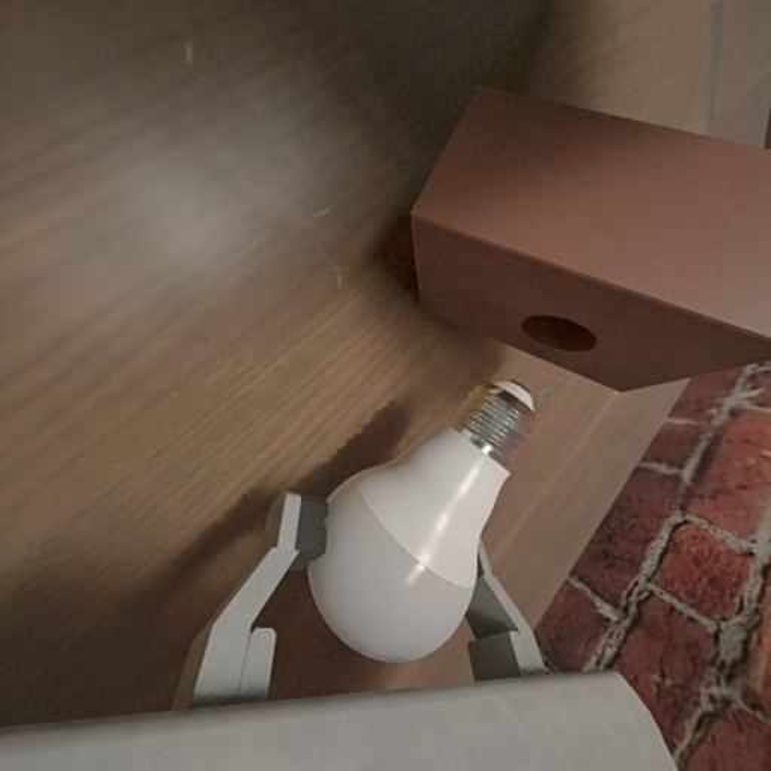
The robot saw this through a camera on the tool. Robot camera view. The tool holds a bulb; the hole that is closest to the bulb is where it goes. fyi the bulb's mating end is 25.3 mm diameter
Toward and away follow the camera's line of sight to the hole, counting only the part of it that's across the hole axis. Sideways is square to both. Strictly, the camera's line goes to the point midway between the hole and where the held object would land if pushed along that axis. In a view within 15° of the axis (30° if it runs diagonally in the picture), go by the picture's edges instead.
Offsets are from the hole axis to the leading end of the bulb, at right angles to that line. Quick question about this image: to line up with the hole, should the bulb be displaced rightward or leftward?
It should be displaced rightward.
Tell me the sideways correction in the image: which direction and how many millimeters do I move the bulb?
Right, 3 mm
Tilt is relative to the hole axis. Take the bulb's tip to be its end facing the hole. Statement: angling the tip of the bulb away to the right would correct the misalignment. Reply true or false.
false
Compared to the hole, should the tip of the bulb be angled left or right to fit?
Left.
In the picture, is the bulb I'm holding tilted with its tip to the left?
No
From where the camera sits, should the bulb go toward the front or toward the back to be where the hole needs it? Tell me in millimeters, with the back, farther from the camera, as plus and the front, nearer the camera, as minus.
+4 mm
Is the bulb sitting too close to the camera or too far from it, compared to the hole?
Too close
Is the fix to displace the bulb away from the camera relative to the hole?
Yes
